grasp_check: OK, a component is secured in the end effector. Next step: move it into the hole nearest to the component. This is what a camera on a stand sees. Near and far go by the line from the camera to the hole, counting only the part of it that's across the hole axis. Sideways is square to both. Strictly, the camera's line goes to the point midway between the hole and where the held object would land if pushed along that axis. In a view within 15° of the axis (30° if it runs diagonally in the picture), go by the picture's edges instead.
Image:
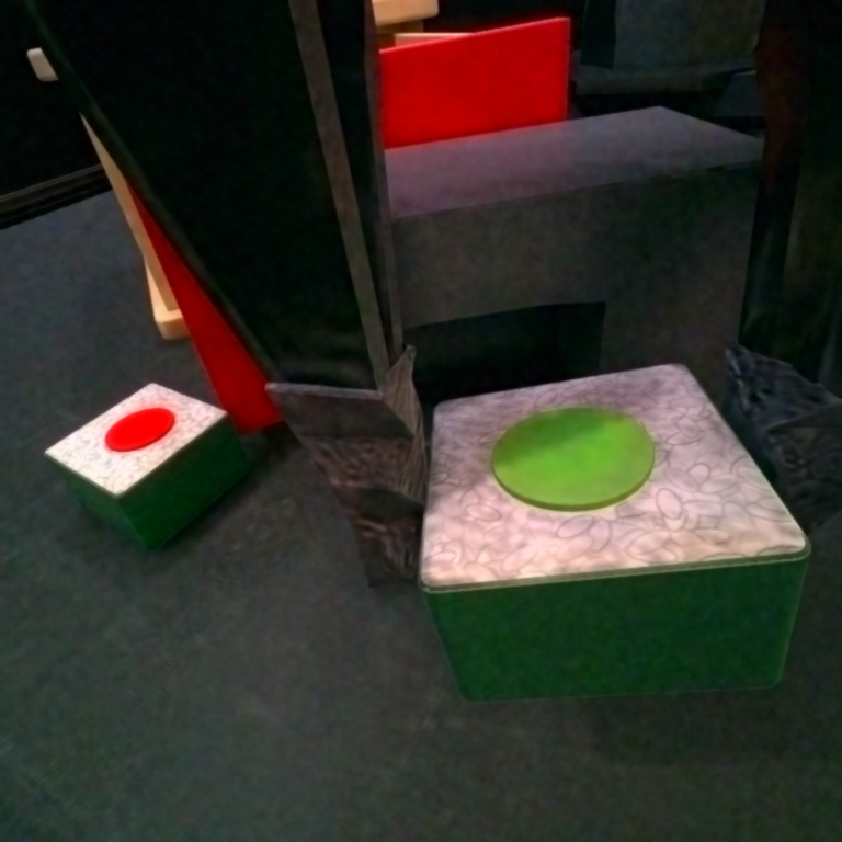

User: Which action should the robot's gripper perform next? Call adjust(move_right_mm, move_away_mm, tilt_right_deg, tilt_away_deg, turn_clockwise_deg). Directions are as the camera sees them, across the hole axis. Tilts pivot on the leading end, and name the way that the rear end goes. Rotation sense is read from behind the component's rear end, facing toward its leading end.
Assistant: adjust(-6.9, -6.1, 8, 8, 6)
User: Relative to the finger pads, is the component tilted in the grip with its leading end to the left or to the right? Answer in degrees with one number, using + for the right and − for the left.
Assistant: -0.8
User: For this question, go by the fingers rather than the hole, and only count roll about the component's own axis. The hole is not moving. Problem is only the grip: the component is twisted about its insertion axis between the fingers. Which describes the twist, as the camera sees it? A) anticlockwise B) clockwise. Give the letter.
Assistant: A
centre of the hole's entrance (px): [489, 379]
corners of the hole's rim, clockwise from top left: [363, 334], [606, 294], [594, 418], [388, 453]
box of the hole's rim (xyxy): [363, 294, 606, 453]
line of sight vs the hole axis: 35.9 deg
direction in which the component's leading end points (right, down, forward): [0.07, -0.56, 0.83]
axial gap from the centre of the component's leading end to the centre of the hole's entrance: 14.5 mm
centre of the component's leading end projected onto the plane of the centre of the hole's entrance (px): [535, 388]
